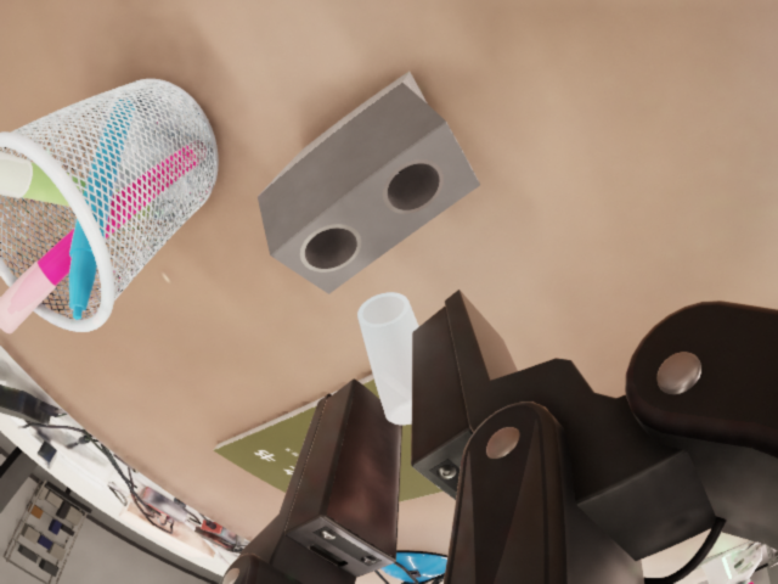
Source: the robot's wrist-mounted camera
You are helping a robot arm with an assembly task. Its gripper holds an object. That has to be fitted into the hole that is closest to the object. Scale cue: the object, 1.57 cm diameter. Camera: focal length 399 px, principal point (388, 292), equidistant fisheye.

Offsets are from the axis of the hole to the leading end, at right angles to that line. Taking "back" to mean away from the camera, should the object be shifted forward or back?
forward
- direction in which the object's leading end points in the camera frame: [-0.26, -0.73, 0.63]
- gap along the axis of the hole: 0.0264 m
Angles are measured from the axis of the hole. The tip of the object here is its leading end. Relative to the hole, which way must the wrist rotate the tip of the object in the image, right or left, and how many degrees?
Left, 5 degrees
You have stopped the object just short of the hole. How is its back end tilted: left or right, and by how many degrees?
Left, 5°
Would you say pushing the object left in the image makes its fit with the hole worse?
No
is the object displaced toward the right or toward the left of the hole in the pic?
toward the right
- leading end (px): (383, 310)
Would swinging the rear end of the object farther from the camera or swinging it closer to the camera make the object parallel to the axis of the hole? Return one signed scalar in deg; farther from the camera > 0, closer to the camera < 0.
3
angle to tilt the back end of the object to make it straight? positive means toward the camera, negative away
-3°
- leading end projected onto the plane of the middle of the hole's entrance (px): (355, 249)
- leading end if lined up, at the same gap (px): (356, 312)
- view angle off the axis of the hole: 45°
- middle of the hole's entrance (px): (331, 249)
